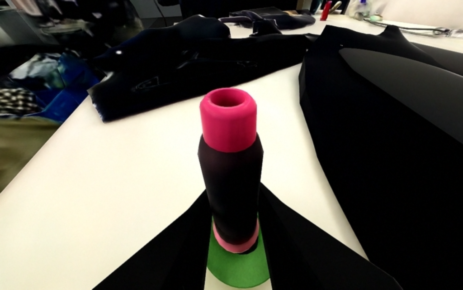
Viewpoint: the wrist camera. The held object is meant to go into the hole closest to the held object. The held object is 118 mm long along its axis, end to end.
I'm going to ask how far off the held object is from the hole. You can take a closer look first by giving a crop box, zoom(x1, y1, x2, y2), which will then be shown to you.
zoom(100, 30, 360, 290)
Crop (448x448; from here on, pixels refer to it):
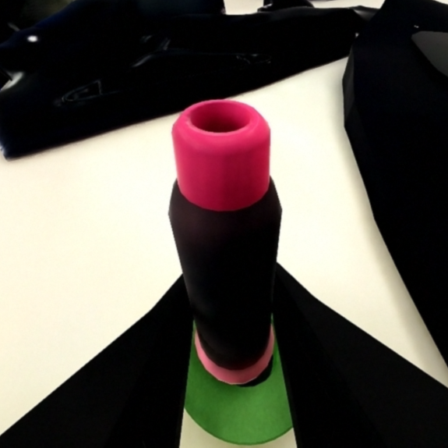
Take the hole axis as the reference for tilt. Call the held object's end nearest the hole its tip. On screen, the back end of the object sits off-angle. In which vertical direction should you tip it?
Down
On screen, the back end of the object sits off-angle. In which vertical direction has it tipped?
Up
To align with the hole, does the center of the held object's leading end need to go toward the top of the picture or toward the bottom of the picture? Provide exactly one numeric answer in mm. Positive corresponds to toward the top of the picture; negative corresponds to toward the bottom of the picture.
+1.9
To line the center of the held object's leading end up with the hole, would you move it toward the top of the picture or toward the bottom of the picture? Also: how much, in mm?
Up, 1.9 mm
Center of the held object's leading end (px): (234, 336)
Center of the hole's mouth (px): (243, 340)
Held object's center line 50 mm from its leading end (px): (233, 292)
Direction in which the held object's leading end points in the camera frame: [0.03, 0.72, 0.70]
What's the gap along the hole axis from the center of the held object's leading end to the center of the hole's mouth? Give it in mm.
Unclear when looking along the axis: probably 10 to 27 mm. A side view would help.
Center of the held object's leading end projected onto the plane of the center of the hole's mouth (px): (234, 344)
